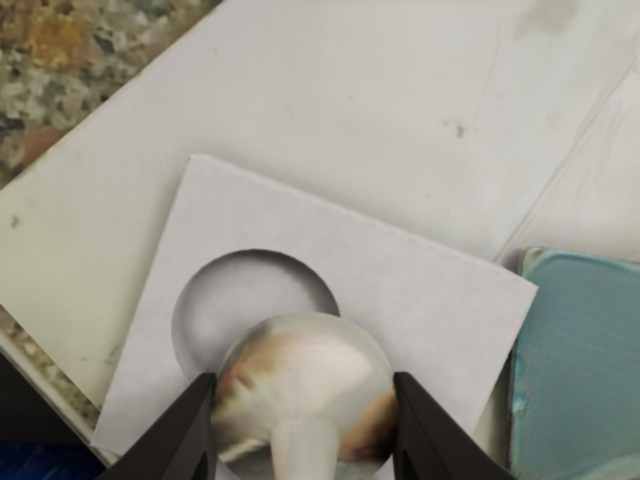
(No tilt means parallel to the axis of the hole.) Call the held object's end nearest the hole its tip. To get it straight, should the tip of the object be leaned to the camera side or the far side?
Lean it 14.4° to the far side.
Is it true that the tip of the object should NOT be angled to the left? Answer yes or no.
yes
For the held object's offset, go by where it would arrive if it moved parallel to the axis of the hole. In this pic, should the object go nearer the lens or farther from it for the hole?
Nearer
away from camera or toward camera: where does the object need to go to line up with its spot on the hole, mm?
toward camera, 7.3 mm
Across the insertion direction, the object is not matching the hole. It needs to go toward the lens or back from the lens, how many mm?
Toward the lens, 7.3 mm.
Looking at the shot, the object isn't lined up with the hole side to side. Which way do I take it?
Left
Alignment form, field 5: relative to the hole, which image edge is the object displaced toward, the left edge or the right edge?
Right edge
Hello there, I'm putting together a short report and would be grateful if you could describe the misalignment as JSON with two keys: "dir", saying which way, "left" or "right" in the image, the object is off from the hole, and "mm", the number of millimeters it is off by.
{"dir": "right", "mm": 12.3}
